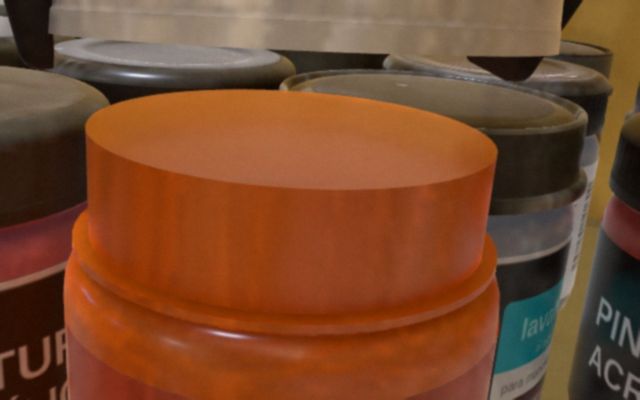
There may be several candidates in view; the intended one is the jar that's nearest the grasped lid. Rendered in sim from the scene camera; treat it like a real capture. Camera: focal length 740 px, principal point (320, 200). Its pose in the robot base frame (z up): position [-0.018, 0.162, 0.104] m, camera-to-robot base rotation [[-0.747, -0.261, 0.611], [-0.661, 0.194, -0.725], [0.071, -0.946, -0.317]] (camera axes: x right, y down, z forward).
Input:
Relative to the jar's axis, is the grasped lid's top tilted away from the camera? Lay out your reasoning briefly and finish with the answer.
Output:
If it were straight, the grasped lid would be seen about 84° from end-on
It's seen about 88° from end-on
Its top leans 88 - 84 = 4° away from the camera, so its lower end points toward the camera
So: Yes

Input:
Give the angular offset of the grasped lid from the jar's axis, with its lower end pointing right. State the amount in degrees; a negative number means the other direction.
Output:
2

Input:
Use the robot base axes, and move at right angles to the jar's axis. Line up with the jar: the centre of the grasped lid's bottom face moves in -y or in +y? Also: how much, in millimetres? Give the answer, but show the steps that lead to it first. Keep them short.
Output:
Move right ≈ -0.6 mm, along [-0.74, -0.67, 0.00]
Move away from the camera ≈ -0.1 mm, along [0.67, -0.74, 0.00]
y: -0.6 × -0.67 + -0.1 × -0.74 = 0.5 mm
So: +y, 0.5 mm

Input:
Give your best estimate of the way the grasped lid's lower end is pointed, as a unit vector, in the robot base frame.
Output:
[-0.08, 0.04, -1.00]

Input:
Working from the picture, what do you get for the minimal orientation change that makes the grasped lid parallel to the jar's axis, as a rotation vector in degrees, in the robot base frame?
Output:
[-3, -4, 0]

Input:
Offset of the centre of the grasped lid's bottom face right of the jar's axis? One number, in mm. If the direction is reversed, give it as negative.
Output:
0.6

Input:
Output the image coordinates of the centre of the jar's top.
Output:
(294, 127)

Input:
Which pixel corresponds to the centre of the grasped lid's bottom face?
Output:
(304, 40)

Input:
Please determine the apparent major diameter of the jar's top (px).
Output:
413 px

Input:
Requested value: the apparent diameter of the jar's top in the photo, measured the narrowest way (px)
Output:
97 px

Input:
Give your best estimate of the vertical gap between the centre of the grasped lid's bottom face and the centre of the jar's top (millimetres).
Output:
11.7 mm

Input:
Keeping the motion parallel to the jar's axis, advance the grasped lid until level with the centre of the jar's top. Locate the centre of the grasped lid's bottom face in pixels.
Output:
(298, 127)
